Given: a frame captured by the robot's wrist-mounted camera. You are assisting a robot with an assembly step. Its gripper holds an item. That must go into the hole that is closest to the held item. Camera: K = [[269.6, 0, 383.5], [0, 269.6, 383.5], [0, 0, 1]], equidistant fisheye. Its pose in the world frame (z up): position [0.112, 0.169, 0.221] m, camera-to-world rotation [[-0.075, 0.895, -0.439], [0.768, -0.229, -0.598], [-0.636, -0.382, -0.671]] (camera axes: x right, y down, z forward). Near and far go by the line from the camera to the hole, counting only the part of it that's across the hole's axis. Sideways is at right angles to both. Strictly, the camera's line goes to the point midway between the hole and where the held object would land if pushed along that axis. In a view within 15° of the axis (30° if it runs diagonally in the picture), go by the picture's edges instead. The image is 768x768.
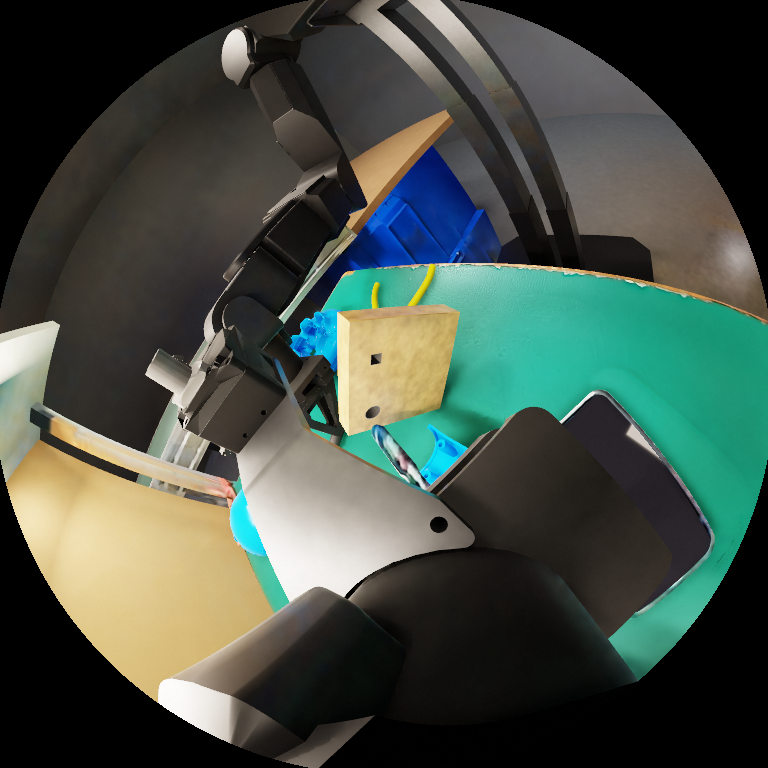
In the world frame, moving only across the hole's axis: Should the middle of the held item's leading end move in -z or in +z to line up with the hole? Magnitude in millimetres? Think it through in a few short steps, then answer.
Move right ≈ 5.9 mm, along [-0.64, 0.68, -0.35]
Move away from the camera ≈ -3.7 mm, along [0.24, -0.26, -0.94]
z: 5.9 × -0.35 + -3.7 × -0.94 = 1.4 mm
Answer: +z, 1.4 mm
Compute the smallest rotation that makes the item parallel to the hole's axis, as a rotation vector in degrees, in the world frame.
[0, 0, -1]
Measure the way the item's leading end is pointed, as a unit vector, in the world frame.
[-0.72, -0.70, 0.00]
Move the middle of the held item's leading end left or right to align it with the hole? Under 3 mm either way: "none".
Right
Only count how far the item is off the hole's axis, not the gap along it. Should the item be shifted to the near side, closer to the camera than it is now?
Yes
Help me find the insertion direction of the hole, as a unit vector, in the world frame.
[-0.73, -0.68, 0.00]
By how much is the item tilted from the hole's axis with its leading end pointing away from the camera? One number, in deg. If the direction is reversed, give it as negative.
0
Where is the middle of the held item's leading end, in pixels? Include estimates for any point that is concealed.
(374,426)
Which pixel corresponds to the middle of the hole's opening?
(372,412)
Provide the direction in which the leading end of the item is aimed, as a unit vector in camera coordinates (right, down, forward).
[-0.48, -0.48, 0.73]
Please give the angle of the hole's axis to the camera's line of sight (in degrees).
46°
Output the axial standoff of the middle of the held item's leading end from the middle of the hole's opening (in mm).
10.7 mm
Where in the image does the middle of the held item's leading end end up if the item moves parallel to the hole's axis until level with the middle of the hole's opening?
(368,419)
